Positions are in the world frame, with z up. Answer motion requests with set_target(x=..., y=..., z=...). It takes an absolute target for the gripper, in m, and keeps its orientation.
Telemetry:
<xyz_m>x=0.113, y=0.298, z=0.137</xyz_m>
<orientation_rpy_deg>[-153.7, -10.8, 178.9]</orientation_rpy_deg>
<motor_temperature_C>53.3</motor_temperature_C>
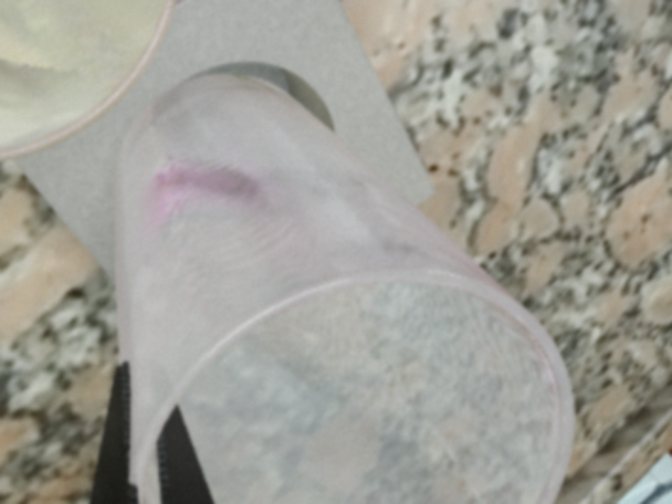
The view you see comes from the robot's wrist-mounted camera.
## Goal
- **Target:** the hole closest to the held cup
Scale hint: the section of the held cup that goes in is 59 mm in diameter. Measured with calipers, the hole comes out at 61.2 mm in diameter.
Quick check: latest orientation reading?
[-153.7, -10.8, 178.9]
